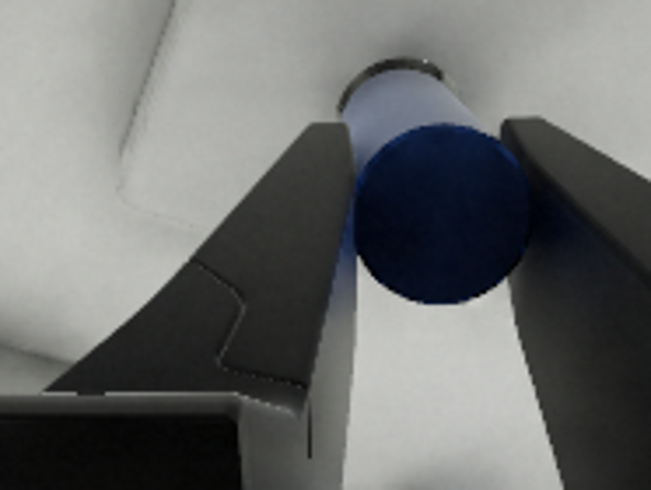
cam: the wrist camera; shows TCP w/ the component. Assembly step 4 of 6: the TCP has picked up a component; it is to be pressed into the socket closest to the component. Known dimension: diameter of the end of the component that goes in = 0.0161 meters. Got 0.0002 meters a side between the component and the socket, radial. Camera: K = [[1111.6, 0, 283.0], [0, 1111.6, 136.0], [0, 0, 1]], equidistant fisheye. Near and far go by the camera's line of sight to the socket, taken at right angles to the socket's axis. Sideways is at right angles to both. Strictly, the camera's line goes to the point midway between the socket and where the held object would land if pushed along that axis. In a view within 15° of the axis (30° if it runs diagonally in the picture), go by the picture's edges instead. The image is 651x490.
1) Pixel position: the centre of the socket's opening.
[400, 118]

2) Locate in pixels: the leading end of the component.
[401, 130]

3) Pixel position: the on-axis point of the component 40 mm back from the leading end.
[436, 192]

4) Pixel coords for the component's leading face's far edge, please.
[422, 187]

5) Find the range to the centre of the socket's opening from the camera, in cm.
14.6 cm

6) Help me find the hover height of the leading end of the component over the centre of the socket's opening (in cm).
0.32 cm

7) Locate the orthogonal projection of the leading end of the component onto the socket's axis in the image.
[403, 128]

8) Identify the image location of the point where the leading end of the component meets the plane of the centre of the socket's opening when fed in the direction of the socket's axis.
[398, 119]

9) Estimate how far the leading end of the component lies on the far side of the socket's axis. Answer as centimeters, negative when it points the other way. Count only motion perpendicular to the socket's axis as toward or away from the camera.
+0.01

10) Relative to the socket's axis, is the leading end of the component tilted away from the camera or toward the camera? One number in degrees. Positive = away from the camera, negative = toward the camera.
+18

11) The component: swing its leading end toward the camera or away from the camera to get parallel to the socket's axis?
Toward
